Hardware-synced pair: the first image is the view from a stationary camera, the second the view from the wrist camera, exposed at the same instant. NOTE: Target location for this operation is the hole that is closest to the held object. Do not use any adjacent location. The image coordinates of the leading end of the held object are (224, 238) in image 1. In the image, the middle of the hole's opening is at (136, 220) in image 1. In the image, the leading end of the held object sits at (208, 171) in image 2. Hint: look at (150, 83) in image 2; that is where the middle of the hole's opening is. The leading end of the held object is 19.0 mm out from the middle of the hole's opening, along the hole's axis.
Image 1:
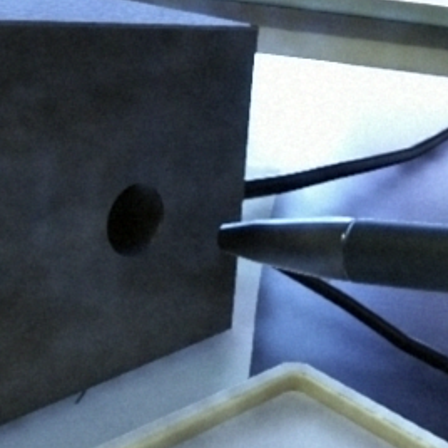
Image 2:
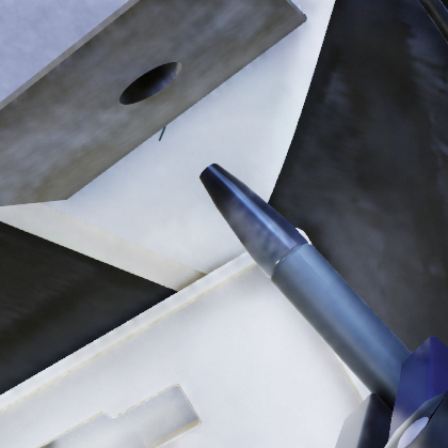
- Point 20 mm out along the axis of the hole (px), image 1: (225, 256)
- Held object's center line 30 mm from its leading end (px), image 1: (411, 256)
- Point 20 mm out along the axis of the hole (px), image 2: (214, 177)
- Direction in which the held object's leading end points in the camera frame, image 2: [-0.67, -0.71, 0.19]
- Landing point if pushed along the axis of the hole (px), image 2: (146, 80)
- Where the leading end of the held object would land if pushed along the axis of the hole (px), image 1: (138, 205)
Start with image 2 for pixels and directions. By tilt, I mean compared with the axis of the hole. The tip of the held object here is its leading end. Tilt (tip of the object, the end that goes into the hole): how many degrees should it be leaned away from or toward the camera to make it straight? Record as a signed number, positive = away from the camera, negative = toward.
-12°
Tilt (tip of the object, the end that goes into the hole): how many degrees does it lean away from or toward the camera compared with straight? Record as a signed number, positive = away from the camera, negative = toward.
12°
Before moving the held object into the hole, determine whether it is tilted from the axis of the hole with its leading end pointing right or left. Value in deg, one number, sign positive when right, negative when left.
-8
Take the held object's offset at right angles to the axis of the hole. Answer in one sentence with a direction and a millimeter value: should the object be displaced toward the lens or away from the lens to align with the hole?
It should be displaced 2.6 mm away from the lens.
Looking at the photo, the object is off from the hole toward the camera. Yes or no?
Yes
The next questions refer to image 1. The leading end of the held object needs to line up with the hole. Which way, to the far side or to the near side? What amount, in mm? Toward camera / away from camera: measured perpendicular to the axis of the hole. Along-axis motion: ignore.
Far side, 0.7 mm
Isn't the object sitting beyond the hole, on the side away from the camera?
No
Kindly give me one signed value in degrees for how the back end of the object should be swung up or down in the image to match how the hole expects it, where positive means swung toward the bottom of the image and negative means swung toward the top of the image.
+14°
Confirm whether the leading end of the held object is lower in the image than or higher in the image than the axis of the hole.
Higher
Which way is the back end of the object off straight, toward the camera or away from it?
Away from the camera, by 6°.
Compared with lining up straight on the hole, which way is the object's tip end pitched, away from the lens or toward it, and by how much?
Toward the lens, 6°
